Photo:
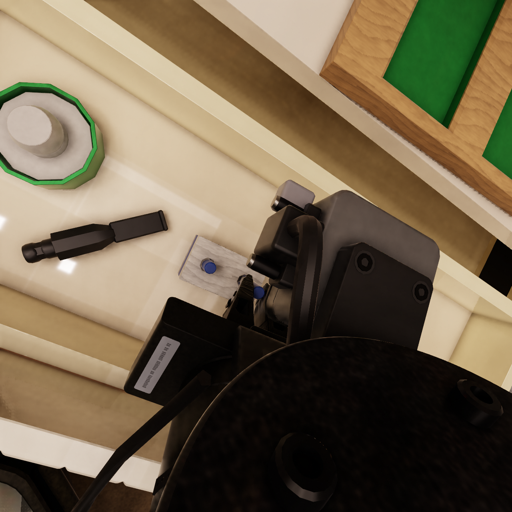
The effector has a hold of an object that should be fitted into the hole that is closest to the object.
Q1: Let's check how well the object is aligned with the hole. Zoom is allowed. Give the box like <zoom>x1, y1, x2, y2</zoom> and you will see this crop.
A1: <zoom>180, 230, 280, 330</zoom>
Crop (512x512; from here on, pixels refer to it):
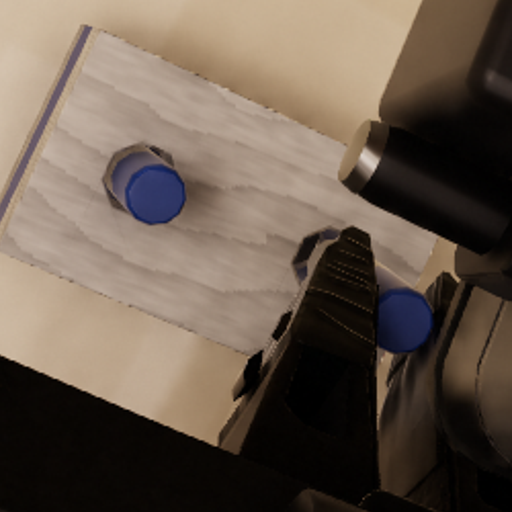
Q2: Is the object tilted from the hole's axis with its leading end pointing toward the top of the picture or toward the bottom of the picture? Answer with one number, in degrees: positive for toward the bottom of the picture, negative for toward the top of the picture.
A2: +1
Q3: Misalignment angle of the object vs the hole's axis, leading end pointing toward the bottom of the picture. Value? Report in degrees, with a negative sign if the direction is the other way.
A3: +1
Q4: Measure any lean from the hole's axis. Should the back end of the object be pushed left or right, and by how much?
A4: Right, 3°
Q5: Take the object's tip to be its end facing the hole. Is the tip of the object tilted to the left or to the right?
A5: The tip is tilted to the right.
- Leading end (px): (335,266)
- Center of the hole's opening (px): (327,263)
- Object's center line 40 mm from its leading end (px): (395,316)
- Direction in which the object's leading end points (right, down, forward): [-0.23, -0.08, 0.97]
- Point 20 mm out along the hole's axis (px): (361,287)
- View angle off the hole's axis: 17 degrees
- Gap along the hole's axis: 3 mm
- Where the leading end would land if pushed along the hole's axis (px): (330,263)
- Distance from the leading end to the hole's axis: 0 mm
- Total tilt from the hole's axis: 3 degrees
